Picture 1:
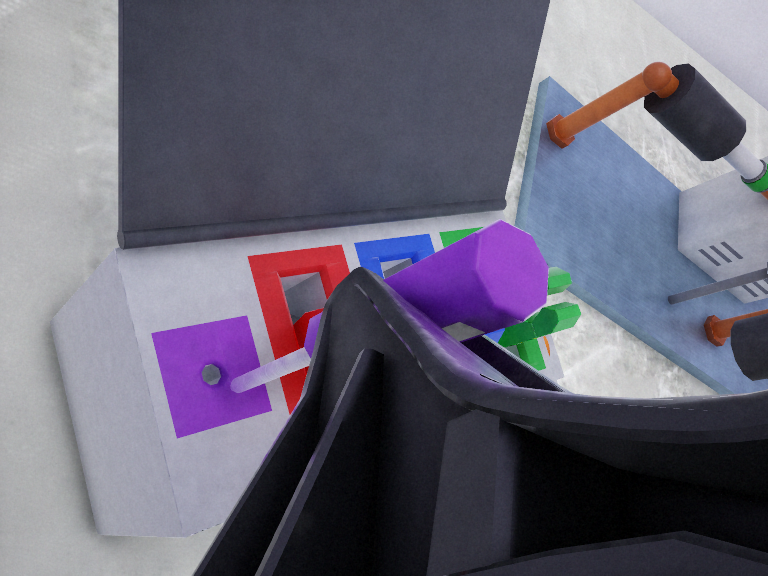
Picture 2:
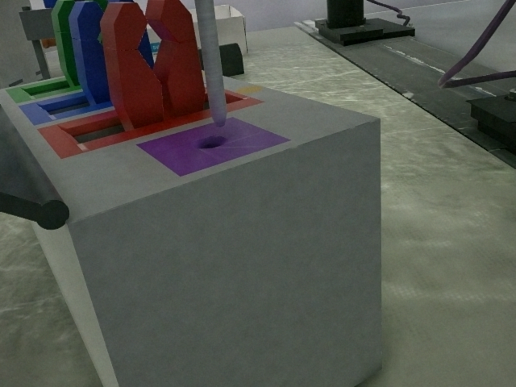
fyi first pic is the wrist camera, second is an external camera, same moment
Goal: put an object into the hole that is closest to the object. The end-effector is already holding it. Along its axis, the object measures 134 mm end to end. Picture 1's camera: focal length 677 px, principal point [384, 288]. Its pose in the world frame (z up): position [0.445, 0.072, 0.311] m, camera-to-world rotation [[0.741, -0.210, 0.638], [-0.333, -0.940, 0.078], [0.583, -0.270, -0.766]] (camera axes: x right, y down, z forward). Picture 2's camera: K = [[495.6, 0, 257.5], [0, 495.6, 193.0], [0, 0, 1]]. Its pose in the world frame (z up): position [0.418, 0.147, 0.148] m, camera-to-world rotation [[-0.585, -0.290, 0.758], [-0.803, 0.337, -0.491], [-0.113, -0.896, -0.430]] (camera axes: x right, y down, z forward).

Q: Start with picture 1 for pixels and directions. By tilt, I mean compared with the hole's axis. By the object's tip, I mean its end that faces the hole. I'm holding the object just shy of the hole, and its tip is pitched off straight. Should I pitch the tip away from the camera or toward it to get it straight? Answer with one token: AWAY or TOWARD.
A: TOWARD
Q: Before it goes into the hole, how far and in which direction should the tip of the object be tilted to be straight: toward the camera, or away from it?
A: 3° toward the camera
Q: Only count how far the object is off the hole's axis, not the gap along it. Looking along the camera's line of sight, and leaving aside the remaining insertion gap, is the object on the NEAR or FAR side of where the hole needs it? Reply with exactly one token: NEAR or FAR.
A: FAR
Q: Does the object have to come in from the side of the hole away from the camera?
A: Yes
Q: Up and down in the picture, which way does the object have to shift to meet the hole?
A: Up
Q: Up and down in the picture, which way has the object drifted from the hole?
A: Down
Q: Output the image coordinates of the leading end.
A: [233, 387]
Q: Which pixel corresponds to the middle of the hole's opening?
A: [213, 373]
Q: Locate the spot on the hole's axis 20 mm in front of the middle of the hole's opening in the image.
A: [239, 362]
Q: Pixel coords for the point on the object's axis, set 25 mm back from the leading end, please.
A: [263, 374]
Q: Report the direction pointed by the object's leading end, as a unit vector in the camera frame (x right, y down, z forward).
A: [-0.53, 0.27, 0.80]
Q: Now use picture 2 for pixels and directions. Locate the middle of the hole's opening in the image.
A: [210, 142]
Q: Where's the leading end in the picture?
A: [220, 125]
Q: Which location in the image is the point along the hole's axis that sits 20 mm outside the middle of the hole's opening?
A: [199, 73]
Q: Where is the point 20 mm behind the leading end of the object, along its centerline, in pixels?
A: [211, 59]
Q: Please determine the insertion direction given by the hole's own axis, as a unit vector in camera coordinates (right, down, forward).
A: [0.11, 0.90, 0.43]
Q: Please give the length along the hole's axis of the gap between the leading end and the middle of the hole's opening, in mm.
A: 3
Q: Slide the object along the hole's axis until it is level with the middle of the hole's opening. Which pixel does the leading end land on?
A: [221, 133]
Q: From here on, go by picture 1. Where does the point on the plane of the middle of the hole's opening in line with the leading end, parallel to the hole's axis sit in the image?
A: [230, 388]
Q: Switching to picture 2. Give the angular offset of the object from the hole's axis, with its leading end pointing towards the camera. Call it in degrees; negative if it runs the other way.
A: -3
